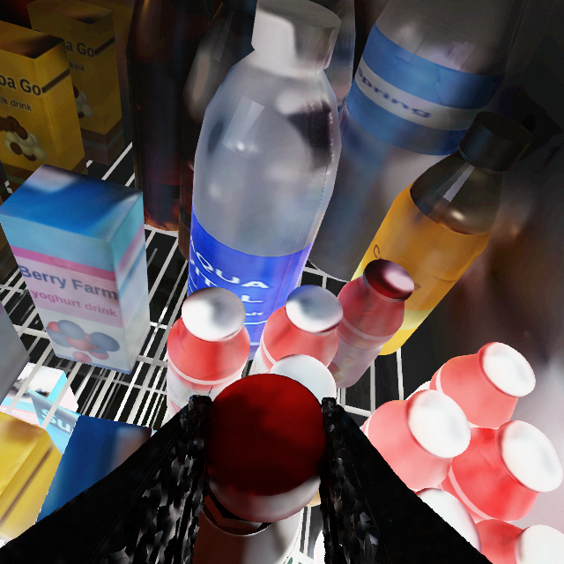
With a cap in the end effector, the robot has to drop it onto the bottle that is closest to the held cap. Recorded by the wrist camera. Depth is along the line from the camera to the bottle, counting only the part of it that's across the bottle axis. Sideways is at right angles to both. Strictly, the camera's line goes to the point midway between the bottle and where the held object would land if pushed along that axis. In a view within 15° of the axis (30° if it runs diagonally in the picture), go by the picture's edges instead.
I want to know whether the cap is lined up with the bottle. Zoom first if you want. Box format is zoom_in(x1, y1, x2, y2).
zoom_in(150, 374, 340, 564)
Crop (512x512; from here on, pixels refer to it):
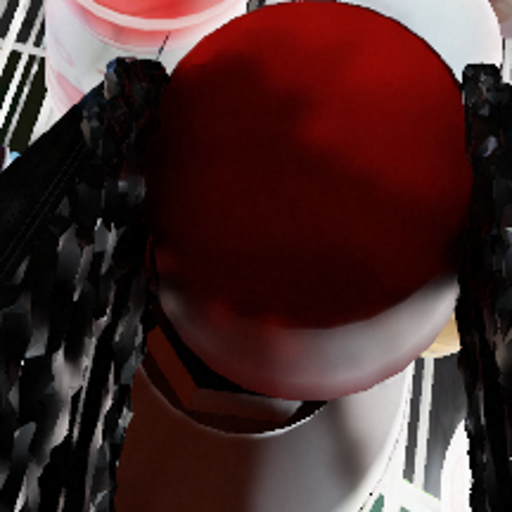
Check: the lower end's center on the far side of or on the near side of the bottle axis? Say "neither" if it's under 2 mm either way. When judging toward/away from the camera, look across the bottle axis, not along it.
far side
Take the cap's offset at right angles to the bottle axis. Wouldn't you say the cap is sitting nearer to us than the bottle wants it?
No
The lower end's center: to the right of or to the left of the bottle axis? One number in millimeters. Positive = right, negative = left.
1.8
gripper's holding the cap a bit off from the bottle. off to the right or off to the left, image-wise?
to the right
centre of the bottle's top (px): (267, 255)
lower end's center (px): (311, 216)
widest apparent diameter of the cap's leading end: 335 px
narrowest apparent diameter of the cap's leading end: 324 px
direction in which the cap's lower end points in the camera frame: [-0.03, 0.71, 0.71]
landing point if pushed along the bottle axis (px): (302, 232)
